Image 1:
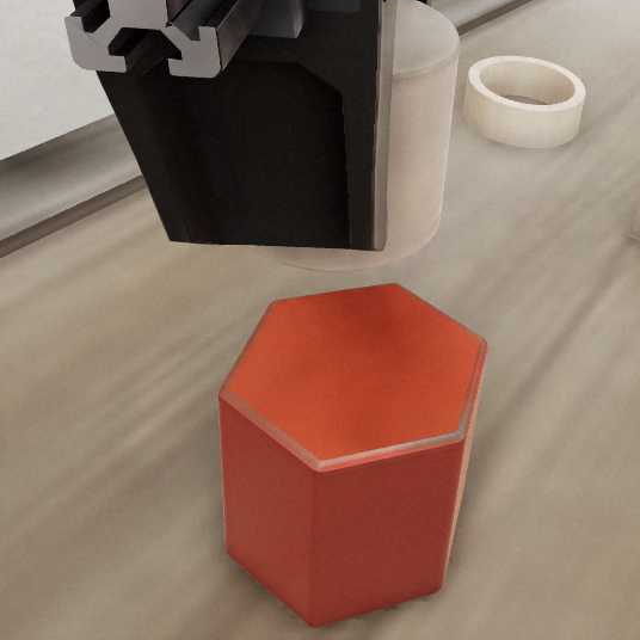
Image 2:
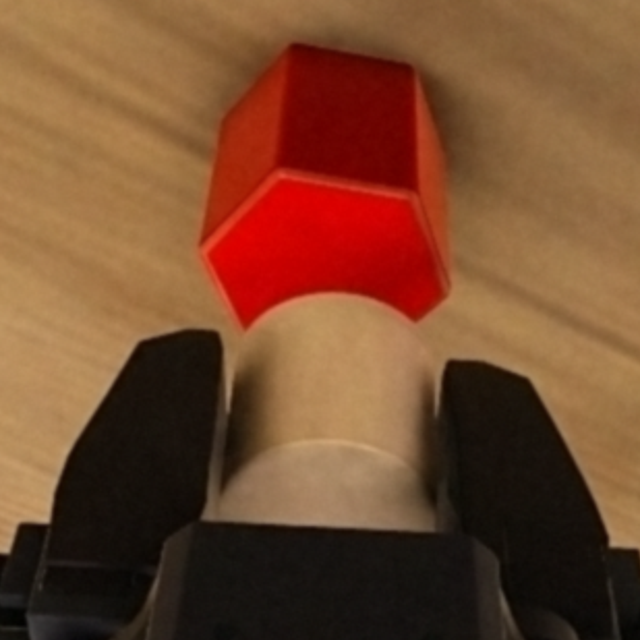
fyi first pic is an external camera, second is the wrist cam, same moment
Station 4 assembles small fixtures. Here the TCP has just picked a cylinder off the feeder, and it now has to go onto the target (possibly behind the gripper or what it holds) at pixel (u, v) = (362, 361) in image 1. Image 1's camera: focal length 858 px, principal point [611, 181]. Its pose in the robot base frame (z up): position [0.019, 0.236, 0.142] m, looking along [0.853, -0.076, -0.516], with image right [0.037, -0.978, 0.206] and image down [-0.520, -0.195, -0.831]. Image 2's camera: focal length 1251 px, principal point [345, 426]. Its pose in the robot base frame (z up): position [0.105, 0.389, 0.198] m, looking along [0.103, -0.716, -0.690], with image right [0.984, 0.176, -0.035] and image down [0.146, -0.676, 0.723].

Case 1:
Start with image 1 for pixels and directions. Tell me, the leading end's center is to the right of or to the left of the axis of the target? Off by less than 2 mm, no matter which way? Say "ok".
left
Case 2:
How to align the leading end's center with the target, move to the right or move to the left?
right
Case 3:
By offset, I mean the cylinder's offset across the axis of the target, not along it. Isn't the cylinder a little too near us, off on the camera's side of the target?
No
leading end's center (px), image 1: [339, 212]
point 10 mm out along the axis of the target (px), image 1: [366, 314]
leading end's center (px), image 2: [335, 366]
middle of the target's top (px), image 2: [326, 274]
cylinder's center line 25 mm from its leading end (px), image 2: [328, 495]
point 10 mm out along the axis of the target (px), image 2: [323, 315]
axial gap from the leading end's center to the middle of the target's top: 26.8 mm
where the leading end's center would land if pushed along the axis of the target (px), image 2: [341, 250]
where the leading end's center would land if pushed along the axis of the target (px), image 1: [331, 348]
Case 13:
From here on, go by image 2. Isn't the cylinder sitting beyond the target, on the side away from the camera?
No
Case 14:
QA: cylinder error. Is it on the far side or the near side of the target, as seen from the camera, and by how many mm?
Near side, 5.1 mm
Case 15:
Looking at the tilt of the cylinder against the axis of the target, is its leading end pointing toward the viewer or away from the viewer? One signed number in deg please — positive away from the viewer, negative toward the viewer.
0.7
